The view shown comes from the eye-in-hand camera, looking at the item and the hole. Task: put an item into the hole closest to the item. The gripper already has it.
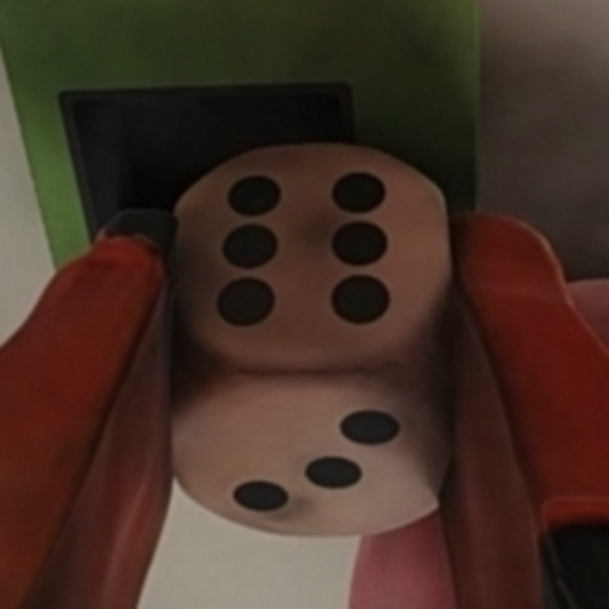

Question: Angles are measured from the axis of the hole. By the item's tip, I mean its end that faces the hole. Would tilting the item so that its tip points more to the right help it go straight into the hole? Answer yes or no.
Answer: yes
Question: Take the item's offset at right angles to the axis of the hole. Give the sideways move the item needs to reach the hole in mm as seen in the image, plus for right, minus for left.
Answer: -12 mm
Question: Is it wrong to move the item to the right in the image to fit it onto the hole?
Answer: Yes
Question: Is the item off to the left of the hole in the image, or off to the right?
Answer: It's off to the right.
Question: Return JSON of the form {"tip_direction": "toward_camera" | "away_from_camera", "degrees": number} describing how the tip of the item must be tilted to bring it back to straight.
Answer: {"tip_direction": "away_from_camera", "degrees": 6}
